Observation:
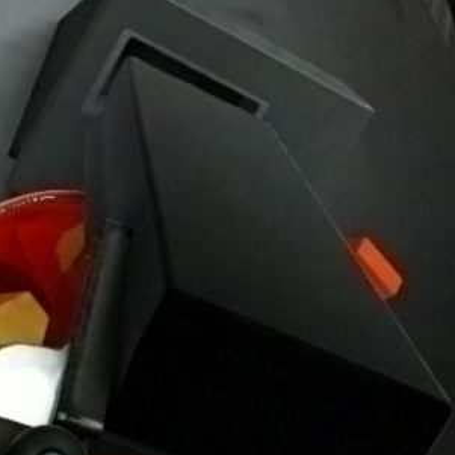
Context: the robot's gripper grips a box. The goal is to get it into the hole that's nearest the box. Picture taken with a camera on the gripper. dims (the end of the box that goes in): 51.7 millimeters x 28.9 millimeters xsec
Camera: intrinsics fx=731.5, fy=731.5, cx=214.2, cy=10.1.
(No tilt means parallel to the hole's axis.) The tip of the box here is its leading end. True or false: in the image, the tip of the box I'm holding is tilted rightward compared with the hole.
False
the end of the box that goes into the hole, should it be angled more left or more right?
right
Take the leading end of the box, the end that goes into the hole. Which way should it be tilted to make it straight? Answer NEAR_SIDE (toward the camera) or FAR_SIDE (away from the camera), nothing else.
FAR_SIDE
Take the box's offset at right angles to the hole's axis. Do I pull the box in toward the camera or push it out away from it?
Push it out away from the camera, 0.9 mm.
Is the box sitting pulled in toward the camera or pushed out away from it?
Pulled in toward the camera, 0.9 mm.
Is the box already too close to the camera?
Yes
